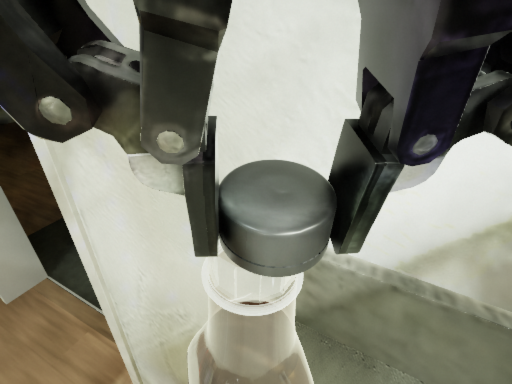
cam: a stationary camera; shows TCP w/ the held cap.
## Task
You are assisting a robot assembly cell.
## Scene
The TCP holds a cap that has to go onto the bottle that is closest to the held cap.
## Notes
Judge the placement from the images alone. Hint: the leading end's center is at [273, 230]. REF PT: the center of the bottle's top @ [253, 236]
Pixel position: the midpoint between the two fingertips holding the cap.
[274, 234]
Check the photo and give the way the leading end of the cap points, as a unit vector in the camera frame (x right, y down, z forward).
[-0.04, 0.80, 0.59]
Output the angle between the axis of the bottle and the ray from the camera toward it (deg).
49°
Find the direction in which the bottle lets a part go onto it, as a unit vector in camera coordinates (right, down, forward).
[-0.03, 0.85, 0.52]
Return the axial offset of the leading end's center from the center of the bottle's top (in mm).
3 mm
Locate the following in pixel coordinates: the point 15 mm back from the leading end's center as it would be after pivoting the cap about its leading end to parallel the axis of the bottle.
[276, 194]
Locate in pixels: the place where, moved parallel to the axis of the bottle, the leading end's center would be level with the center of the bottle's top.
[272, 238]
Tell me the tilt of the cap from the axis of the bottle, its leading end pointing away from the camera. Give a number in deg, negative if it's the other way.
5
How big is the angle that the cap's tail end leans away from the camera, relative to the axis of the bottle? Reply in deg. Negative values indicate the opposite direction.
-5
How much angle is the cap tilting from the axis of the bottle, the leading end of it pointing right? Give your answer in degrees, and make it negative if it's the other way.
-1
